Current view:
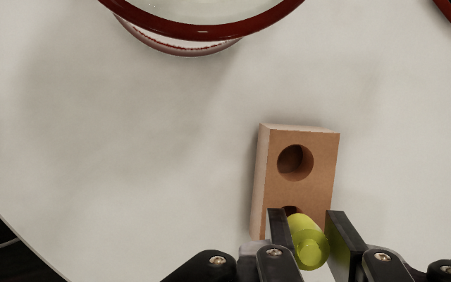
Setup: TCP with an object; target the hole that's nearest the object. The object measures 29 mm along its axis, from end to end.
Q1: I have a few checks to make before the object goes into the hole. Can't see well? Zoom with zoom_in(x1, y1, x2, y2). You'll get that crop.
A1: zoom_in(230, 140, 370, 280)
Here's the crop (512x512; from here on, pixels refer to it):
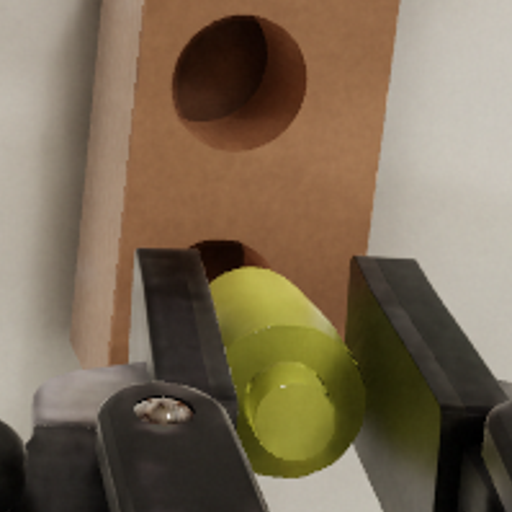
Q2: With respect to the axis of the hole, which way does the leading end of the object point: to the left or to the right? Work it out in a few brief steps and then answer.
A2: Leading end at (250, 324)
20 mm back along its center line: (279, 388)
If it were straight, that would be at (307, 395)
The difference has a component of 27.0 px to the left
At about 8.36 px/mm, that's 27.0 / 8.36 = 3.2 mm
Its back end leans asin(3.2 / 20) = 9° that way, so its leading end points to the right
Answer: right
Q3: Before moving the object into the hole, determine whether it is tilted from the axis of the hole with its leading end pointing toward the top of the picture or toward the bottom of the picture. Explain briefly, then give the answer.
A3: Leading end at (250, 324)
20 mm back along its center line: (279, 388)
If it were straight, that would be at (307, 395)
The difference has a component of 7.4 px toward the top of the picture
At about 8.17 px/mm, that's 7.4 / 8.17 = 0.9 mm
Its back end leans asin(0.9 / 20) = 3° that way, so its leading end points toward the bottom of the picture
Answer: down
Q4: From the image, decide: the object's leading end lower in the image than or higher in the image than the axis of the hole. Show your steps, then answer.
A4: Leading end at (250, 324), hole at (214, 305)
Gap along the axis ≈ 21.9 mm
Pushed straight in, it lands at (200, 263)
Its miss has a component of 43.0 px toward the top of the picture
Scale that way ≈ 6.54 px/mm
Offset = 43.0 / 6.54 = 6.6 mm
Answer: higher
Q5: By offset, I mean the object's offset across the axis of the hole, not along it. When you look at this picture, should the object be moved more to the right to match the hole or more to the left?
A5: right
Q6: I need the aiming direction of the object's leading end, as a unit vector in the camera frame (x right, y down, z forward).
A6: [0.03, -0.13, 0.99]
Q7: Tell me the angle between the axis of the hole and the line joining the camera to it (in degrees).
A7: 28 degrees
